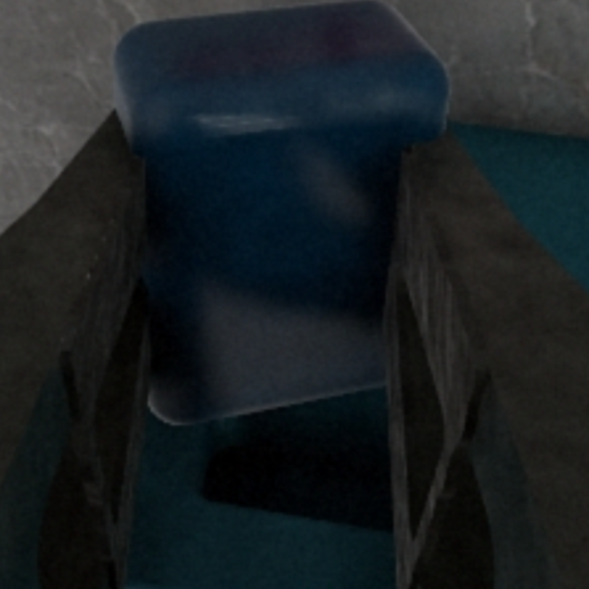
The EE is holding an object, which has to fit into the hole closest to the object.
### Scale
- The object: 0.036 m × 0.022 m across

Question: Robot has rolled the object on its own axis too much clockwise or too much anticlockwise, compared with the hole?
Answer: anticlockwise

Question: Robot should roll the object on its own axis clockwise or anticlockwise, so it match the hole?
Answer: clockwise

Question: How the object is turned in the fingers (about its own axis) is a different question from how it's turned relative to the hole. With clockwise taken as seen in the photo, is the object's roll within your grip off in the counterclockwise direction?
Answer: Yes

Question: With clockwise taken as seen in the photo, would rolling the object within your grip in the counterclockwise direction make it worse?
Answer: Yes

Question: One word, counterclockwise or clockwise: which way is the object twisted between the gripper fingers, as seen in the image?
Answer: counterclockwise

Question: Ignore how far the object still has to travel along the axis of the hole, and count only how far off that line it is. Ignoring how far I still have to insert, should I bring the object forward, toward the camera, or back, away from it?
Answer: I should bring it forward.

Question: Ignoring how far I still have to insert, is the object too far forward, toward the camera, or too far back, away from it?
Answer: It's too far back.

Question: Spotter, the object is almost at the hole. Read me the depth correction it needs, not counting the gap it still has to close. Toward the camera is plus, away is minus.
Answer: +2 mm

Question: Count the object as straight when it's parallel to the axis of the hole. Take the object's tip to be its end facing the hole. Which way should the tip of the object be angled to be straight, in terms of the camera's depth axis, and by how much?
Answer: Away from the camera, 14°

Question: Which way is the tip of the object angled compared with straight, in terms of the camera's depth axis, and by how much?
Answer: Toward the camera, 14°

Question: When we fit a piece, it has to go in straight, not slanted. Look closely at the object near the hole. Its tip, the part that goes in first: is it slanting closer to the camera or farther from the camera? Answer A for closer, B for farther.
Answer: A

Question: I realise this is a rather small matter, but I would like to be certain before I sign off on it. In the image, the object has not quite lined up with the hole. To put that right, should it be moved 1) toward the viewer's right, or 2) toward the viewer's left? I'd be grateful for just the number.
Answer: 1

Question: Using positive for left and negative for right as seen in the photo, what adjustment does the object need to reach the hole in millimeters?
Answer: -8 mm

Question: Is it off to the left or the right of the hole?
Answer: left
